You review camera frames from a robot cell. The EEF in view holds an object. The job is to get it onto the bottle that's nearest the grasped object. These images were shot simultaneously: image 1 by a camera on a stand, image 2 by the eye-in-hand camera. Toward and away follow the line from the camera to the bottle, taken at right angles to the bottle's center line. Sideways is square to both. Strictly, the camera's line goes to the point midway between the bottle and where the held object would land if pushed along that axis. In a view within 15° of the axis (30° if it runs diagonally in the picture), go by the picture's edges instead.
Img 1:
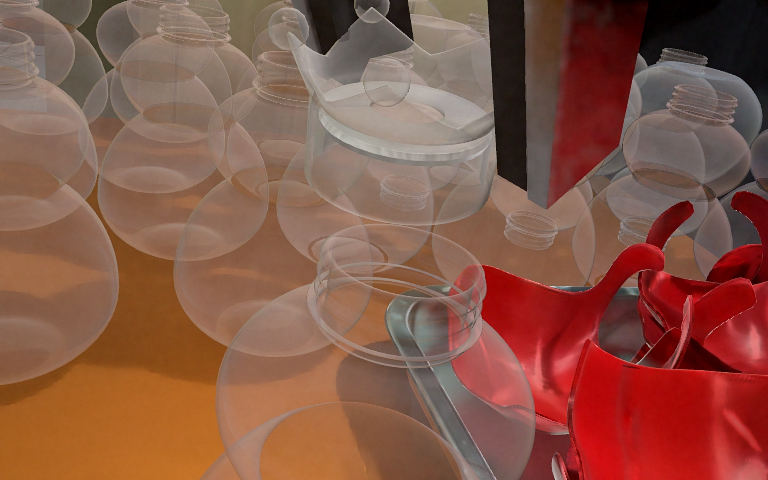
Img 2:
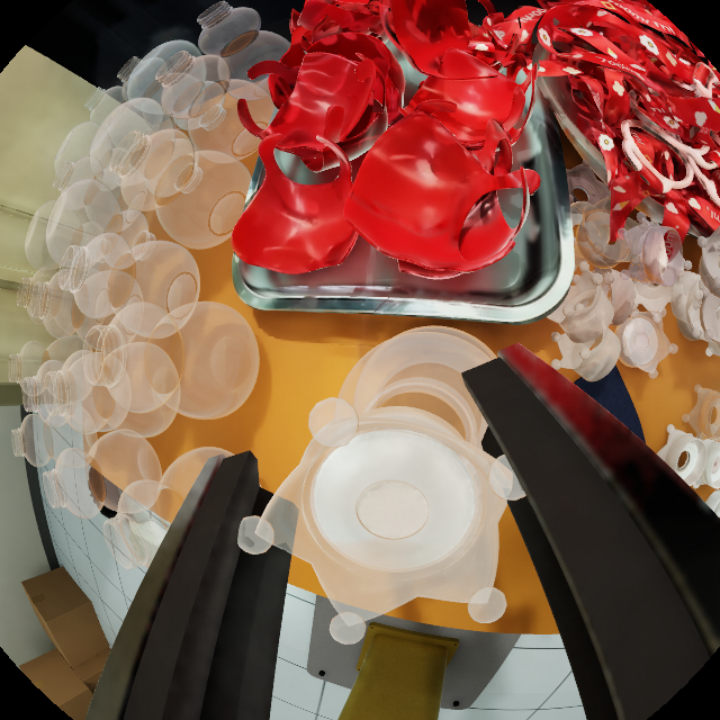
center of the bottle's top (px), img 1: (403, 257)
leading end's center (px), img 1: (397, 176)
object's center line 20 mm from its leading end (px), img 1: (411, 85)
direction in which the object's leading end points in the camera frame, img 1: [-0.12, 0.83, 0.54]
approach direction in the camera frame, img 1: [-0.17, 0.89, 0.42]
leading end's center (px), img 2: (397, 481)
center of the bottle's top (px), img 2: (412, 446)
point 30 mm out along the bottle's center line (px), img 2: (393, 479)
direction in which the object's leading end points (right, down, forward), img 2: [0.18, -0.06, 0.98]
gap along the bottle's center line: 18.7 mm
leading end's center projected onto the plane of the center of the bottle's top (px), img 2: (408, 461)
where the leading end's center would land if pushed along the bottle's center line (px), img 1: (382, 256)
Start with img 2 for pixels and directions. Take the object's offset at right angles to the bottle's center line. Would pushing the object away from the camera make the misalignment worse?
Yes
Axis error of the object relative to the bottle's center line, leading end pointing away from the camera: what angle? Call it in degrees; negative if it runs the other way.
-2
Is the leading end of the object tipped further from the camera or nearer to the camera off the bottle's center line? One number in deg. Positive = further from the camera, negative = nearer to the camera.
-2
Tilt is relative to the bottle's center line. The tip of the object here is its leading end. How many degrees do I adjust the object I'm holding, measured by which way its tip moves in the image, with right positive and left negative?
8°
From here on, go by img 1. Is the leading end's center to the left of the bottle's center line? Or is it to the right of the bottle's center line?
left
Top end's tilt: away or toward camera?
toward
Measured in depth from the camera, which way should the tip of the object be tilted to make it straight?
Toward the camera
